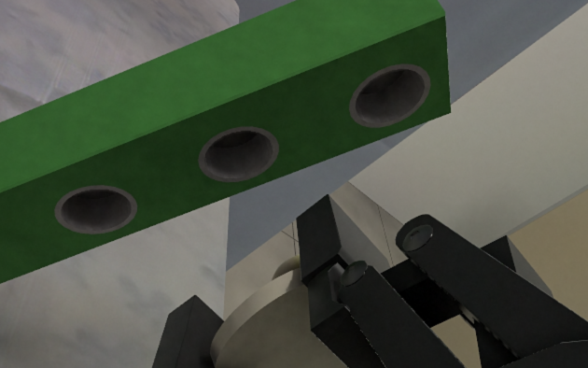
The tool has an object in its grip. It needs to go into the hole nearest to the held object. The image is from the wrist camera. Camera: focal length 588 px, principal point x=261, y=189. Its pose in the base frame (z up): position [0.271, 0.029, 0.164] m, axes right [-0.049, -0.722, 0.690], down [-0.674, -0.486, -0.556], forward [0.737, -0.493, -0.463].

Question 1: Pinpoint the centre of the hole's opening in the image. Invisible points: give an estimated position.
x=239, y=155
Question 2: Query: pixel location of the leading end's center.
x=295, y=264
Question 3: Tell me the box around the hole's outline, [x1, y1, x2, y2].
[204, 131, 273, 178]
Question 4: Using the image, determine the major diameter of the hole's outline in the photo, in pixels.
70 px
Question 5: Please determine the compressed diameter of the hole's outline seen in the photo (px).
45 px
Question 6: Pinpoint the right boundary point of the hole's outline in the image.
x=272, y=146
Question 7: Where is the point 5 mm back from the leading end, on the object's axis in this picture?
x=305, y=284
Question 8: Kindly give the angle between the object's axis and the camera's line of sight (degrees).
62 degrees
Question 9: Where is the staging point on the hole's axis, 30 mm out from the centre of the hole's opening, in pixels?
x=271, y=275
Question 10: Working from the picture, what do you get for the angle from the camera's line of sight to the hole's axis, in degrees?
50 degrees
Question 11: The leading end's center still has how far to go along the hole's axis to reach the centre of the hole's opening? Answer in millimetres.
25.3 mm
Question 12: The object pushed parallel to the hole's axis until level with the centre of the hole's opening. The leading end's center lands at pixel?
x=266, y=168
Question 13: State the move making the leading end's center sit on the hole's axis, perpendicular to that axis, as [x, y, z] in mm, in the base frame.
[-2.1, 8.2, 0.0]
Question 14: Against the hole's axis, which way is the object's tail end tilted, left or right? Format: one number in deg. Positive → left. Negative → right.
-8
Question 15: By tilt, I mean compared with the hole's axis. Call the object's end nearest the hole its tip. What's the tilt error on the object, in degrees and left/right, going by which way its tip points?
8° left
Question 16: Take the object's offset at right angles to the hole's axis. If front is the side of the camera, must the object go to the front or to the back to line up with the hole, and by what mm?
To the front, 6.9 mm.
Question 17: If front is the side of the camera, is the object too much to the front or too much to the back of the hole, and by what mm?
Too much to the back, 6.9 mm.
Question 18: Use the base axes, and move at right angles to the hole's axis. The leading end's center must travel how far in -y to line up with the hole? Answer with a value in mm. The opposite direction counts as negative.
-8.2
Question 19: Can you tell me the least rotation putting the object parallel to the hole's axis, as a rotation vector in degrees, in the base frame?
[2, -7, -5]
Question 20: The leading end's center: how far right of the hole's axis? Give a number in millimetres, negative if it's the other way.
4.9
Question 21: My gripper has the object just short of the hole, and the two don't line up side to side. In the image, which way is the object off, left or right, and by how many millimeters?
Right, 4.9 mm
